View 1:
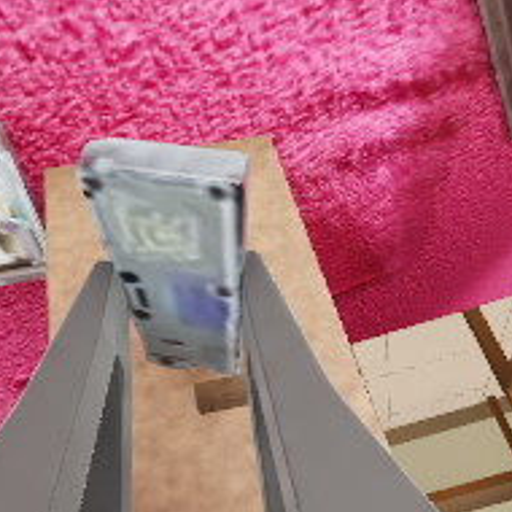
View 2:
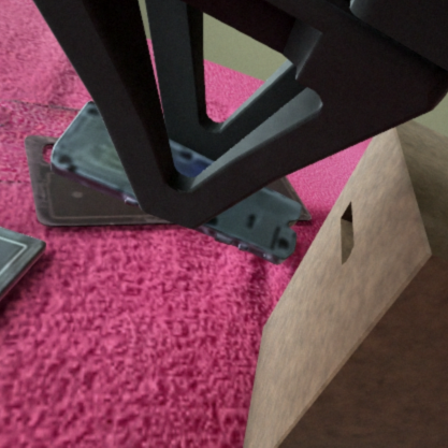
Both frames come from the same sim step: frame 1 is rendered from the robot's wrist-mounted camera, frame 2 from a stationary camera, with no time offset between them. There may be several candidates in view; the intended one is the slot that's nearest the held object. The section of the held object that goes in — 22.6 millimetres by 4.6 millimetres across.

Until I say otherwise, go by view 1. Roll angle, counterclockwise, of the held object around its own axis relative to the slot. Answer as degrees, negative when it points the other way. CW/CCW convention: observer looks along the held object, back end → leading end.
-21.9
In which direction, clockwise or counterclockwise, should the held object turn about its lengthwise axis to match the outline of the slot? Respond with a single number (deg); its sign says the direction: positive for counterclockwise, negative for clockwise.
21.9
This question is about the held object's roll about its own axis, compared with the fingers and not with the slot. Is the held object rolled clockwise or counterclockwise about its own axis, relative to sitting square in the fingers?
clockwise
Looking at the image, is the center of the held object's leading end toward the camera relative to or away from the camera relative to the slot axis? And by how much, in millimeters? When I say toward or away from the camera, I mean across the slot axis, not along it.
toward, 0.8 mm
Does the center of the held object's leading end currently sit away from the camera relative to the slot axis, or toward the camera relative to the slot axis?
toward
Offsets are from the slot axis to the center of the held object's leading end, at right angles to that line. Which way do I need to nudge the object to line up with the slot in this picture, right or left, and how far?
Right, 11.0 mm
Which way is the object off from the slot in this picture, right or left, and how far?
Left, 11.0 mm
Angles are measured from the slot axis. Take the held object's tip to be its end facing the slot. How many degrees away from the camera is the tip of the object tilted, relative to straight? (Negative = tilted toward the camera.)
6.0°
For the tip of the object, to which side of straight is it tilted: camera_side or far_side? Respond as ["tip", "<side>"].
["tip", "far_side"]
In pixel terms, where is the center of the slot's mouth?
(243, 389)
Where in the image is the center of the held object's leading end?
(195, 363)
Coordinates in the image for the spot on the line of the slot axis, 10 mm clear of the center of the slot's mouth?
(243, 370)
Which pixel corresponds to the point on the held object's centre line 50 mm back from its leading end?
(169, 232)
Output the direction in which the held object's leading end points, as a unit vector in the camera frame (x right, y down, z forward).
[0.00, 0.49, 0.87]
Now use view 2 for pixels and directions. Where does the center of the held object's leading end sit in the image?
(296, 236)
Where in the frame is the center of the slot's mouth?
(346, 232)
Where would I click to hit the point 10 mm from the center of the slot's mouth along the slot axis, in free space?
(319, 222)
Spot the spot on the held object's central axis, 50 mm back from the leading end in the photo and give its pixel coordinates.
(130, 162)
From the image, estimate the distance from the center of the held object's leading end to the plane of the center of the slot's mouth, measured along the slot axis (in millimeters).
17.2 mm
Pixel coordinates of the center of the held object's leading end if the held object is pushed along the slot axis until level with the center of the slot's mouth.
(347, 254)
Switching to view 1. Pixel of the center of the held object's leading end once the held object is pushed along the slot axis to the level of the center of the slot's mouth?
(200, 396)
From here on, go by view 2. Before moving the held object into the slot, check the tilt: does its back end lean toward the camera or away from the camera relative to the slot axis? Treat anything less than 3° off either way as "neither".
toward
